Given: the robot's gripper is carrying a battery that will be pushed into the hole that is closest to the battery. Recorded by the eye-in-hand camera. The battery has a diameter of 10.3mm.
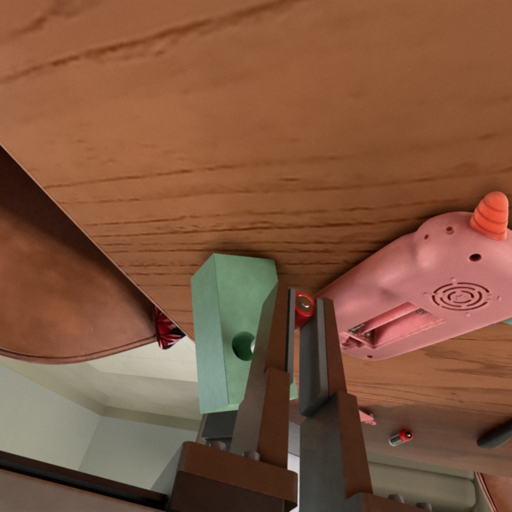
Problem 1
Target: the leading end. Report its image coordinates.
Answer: [260, 348]
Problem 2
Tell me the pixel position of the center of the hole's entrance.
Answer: [245, 345]
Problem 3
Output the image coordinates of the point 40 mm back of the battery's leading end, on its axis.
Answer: [300, 308]
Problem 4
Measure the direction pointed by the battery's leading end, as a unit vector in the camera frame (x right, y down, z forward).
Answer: [-0.37, 0.57, 0.73]
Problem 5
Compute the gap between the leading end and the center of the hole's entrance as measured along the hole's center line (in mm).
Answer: 14 mm
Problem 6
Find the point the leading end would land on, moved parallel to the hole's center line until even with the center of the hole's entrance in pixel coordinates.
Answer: [246, 356]
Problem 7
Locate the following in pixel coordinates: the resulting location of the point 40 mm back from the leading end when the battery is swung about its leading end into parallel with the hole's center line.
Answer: [311, 323]
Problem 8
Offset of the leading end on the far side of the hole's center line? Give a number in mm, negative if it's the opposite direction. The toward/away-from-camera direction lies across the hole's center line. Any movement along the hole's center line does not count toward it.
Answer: -2
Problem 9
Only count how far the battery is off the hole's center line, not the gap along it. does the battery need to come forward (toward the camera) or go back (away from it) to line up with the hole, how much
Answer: back, 2 mm
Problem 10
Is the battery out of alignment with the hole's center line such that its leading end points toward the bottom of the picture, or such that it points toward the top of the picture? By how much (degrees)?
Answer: down, 10 degrees
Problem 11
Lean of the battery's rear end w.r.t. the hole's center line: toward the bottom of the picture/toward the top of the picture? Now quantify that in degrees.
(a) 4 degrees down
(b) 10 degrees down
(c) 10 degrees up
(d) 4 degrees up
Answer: c
